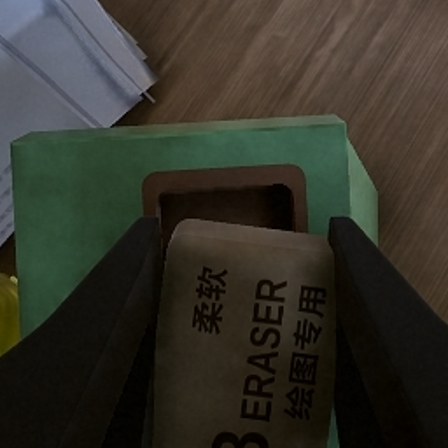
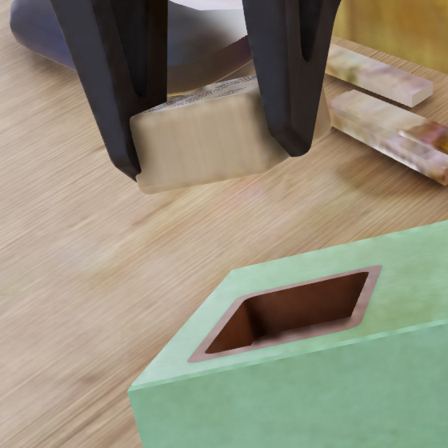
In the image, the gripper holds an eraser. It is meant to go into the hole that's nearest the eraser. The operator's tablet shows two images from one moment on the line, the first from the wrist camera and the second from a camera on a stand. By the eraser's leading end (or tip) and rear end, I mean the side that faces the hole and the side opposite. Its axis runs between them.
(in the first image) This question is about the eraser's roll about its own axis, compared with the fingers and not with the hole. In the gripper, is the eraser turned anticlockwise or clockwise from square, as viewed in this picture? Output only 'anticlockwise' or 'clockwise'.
clockwise
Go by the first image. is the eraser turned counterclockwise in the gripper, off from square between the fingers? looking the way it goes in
no
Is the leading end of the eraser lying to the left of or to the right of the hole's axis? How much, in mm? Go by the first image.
2 mm right
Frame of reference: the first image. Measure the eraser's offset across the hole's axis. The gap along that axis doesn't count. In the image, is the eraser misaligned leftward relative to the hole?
No
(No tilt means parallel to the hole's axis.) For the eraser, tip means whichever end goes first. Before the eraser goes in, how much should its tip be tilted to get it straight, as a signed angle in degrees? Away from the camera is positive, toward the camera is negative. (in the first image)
-1.7°
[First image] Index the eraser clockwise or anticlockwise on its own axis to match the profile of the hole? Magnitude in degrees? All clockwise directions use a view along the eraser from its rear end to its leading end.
10.5° anticlockwise
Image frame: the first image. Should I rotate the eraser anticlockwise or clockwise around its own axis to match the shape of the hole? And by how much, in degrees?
10.5° anticlockwise
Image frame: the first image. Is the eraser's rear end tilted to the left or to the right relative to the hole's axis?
Left
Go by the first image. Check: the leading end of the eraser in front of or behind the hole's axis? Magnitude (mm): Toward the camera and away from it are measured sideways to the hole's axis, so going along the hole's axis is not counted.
0 mm
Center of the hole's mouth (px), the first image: (230, 294)
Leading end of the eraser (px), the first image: (242, 354)
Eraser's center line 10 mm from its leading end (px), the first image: (241, 381)
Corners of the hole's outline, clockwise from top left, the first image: (155, 191), (292, 183), (304, 396), (166, 405)
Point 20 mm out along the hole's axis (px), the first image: (230, 335)
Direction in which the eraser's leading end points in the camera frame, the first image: [0.01, 0.04, 1.00]
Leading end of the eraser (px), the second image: (242, 162)
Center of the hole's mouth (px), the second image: (291, 310)
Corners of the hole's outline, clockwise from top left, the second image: (245, 298), (370, 270), (347, 324), (201, 356)
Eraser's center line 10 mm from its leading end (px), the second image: (228, 108)
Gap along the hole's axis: 29 mm
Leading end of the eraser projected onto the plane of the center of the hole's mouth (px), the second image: (282, 312)
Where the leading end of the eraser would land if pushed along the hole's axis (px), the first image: (238, 291)
